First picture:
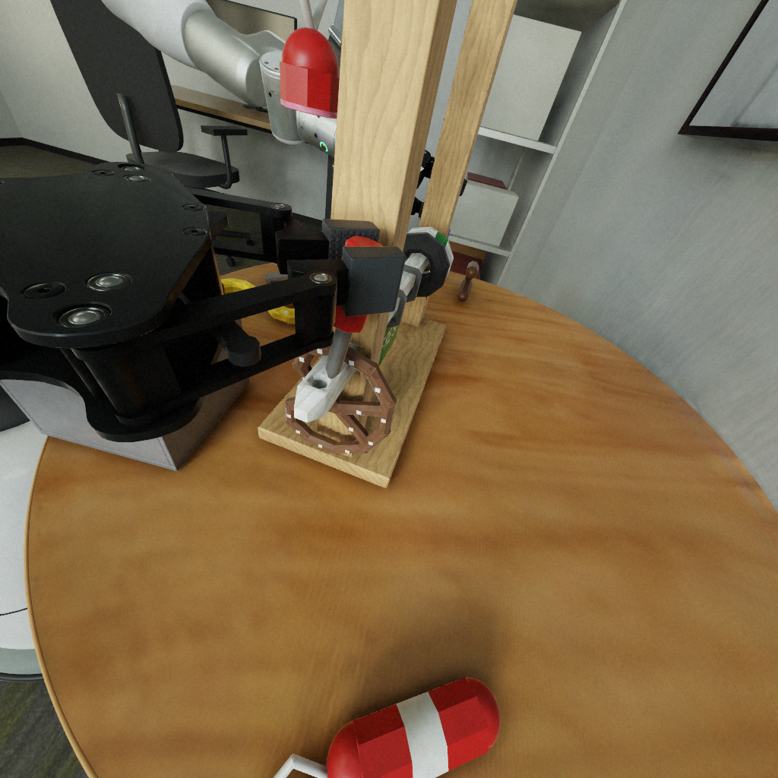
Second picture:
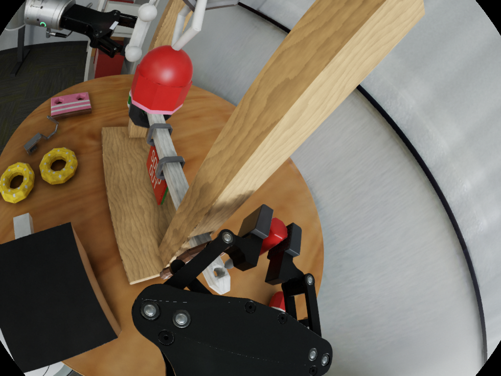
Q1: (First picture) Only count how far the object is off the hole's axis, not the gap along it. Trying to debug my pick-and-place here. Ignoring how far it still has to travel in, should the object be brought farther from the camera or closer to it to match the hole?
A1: Farther
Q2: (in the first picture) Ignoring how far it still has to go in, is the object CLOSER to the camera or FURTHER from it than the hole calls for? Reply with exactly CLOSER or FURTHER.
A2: CLOSER
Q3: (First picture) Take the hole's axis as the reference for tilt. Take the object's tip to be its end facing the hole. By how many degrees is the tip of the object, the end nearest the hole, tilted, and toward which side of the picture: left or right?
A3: 8° to the left
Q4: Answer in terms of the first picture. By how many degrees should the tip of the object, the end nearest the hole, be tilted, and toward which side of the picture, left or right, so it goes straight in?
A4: 8° to the right
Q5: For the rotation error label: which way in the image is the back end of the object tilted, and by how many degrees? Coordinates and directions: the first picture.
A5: Right, 8°
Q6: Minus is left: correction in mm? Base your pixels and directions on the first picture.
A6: -5 mm
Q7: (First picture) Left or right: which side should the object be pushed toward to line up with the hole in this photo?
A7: left
